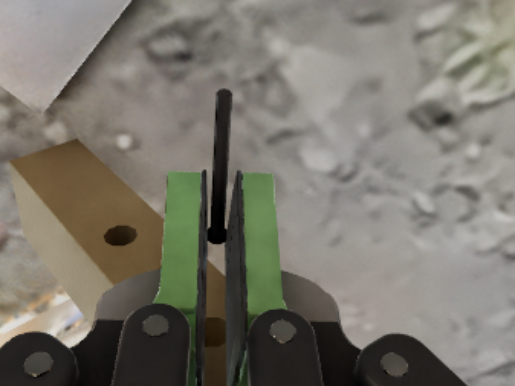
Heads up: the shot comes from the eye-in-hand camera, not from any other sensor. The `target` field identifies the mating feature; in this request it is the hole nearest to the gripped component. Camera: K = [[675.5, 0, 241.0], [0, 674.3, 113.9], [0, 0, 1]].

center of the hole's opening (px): (211, 331)
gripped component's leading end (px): (216, 236)
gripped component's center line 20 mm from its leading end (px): (220, 173)
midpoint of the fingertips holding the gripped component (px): (218, 211)
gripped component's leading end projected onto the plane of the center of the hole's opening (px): (220, 331)
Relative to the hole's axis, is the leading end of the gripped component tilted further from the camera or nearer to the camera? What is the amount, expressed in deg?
8.2° further
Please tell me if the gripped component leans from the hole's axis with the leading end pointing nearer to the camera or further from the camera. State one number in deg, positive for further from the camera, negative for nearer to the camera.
+8.2
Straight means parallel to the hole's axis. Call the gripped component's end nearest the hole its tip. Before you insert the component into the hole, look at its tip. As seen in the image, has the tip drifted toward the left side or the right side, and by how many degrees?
The left side, 3.7 degrees
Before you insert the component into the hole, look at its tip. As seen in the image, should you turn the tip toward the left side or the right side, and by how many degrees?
The right side, 3.7 degrees
